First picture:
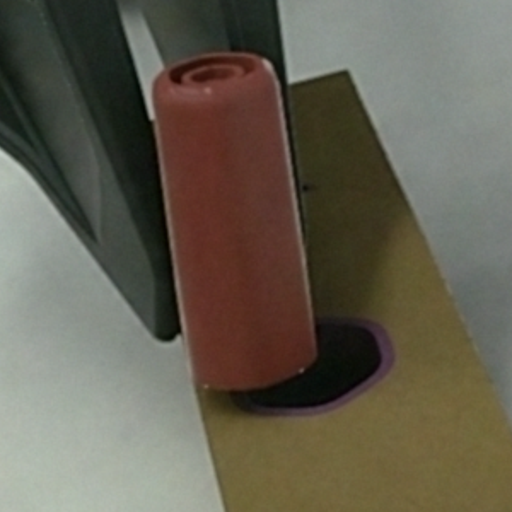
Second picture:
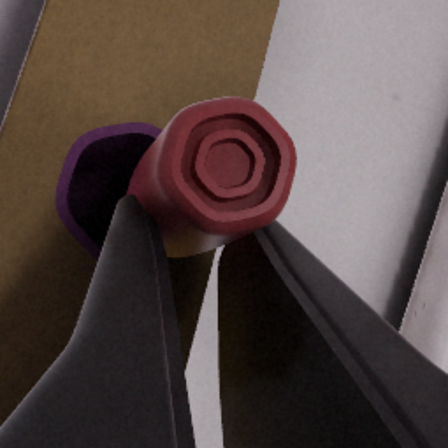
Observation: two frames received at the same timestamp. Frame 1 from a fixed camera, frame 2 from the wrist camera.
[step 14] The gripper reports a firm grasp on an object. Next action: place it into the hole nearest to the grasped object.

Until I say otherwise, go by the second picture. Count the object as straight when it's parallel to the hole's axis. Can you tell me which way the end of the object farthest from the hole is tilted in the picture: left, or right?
Left
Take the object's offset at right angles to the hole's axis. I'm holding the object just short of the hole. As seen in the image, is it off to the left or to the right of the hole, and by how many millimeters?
To the right, 5.2 mm
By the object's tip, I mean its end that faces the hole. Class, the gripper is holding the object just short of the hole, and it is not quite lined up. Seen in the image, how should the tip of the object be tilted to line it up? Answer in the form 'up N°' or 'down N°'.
down 6°
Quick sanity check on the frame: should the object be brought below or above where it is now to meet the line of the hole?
Above
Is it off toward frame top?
No
